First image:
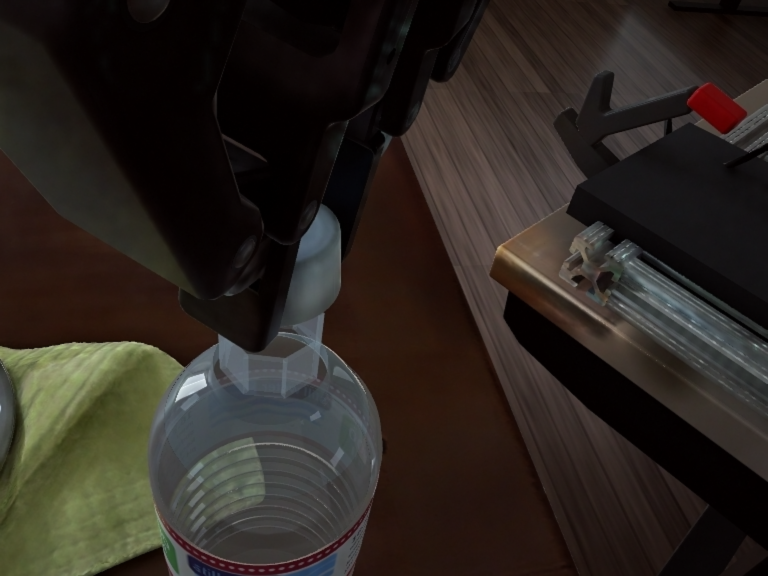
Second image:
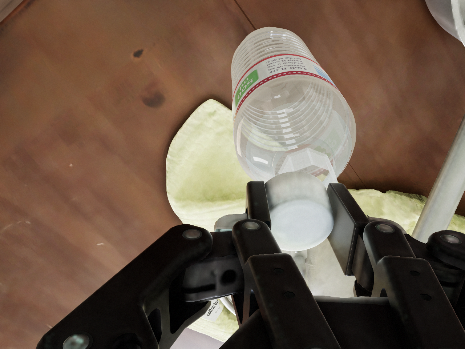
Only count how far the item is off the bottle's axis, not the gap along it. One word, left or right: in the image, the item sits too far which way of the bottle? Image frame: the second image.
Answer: left
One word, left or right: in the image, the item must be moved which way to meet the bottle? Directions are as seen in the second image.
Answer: right
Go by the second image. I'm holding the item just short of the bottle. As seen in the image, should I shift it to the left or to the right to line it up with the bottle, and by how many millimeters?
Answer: To the right, 9.2 mm
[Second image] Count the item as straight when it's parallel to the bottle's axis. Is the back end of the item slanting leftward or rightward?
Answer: It slants leftward.
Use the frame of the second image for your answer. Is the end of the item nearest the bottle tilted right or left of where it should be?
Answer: right
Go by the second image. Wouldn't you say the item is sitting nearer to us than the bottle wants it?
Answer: No
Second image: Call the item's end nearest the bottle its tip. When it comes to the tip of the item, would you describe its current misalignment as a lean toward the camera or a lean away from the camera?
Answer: Toward
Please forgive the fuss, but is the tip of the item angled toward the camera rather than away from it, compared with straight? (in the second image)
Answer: Yes
